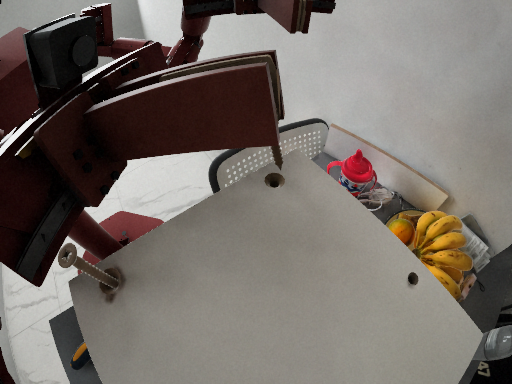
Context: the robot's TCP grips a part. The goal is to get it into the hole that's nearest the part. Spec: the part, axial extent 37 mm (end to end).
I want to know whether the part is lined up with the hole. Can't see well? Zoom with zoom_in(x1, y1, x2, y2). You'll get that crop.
zoom_in(220, 110, 320, 210)
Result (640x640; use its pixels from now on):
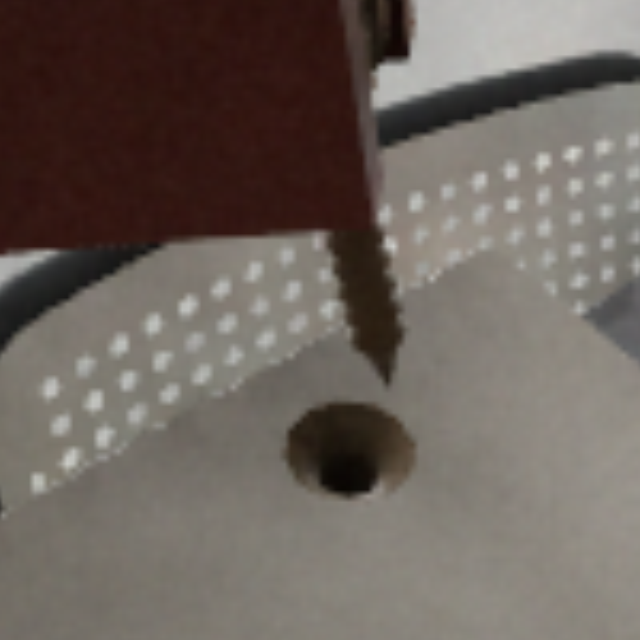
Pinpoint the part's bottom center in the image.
x=390, y=389
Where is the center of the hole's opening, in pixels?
x=349, y=450
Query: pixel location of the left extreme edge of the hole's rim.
x=293, y=445
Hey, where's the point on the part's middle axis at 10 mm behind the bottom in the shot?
x=361, y=264
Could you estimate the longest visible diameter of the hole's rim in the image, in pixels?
110
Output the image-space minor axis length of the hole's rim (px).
84
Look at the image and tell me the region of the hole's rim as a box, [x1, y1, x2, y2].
[294, 409, 404, 494]
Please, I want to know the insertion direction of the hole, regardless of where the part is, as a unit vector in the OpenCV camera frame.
[0.02, 0.60, 0.80]
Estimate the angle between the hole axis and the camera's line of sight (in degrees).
40
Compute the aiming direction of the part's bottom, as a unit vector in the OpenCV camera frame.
[0.24, 0.62, 0.75]
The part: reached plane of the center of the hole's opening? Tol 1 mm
Yes
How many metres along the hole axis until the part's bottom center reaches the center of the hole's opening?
0.0007 m
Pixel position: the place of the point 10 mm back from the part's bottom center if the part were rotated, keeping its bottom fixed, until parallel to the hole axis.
x=401, y=267
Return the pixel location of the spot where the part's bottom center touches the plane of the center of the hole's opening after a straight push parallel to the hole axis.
x=389, y=397
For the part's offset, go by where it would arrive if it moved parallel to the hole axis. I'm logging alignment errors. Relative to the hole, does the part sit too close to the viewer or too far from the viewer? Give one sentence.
It sits too far from the viewer.
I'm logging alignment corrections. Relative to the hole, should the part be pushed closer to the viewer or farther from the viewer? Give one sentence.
It should be pushed closer to the viewer.
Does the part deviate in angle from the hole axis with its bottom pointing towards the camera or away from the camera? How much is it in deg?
1 deg towards
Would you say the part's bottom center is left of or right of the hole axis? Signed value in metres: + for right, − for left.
0.0020
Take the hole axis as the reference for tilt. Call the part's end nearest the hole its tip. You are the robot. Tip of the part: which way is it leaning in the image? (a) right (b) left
a
